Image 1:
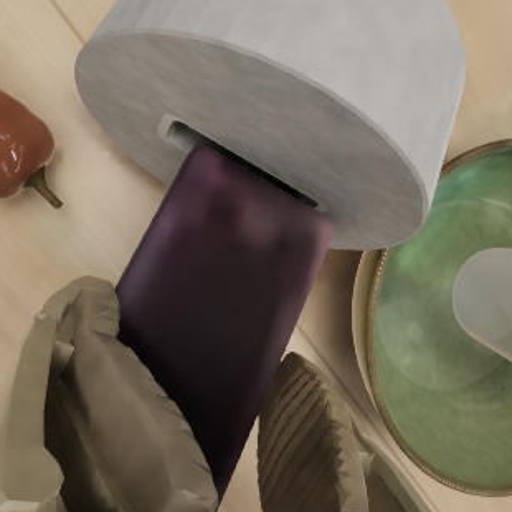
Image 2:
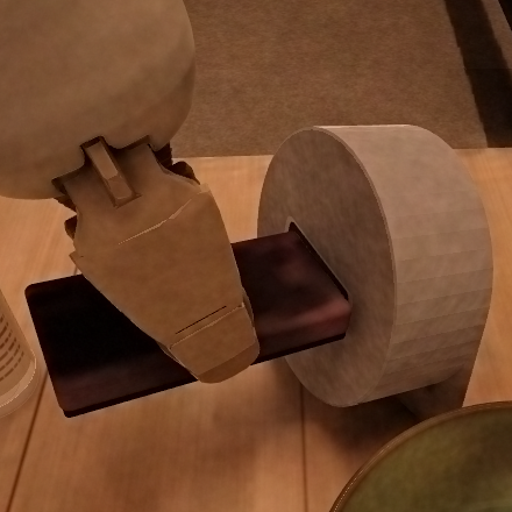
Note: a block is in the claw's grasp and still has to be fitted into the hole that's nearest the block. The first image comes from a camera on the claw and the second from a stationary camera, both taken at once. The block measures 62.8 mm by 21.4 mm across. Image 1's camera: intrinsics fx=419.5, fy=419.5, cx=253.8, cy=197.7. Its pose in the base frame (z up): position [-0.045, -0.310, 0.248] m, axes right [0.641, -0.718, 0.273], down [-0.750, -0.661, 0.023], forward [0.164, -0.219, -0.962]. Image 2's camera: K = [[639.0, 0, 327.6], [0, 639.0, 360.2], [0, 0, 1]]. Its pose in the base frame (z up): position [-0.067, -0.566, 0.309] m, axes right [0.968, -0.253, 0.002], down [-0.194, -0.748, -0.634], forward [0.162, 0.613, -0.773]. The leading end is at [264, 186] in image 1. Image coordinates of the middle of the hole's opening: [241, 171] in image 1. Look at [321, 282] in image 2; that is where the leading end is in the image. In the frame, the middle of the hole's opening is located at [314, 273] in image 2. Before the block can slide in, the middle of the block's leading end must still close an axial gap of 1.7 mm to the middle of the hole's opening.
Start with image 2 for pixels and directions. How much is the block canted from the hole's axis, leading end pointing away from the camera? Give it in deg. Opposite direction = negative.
-4.1
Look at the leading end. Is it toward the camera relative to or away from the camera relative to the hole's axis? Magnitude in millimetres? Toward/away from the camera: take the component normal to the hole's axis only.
9 mm toward
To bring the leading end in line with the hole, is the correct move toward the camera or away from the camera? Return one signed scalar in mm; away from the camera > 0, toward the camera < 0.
9
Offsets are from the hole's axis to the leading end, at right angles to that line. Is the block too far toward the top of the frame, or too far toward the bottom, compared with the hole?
Too far toward the bottom
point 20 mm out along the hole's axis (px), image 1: [220, 216]
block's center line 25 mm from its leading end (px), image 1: [236, 244]
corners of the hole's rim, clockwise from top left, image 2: [290, 218], [350, 295], [339, 331], [283, 253]
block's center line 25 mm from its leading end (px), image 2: [274, 293]
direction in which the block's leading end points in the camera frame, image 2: [0.88, -0.26, 0.40]
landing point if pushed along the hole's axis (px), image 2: [324, 281]
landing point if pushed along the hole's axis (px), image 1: [266, 182]
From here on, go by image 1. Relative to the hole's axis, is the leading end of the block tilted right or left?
right
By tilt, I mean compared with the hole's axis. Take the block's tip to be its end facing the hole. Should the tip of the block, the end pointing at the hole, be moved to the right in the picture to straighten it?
No
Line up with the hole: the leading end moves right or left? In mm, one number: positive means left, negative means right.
11
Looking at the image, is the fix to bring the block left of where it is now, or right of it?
The fix is to bring it left.
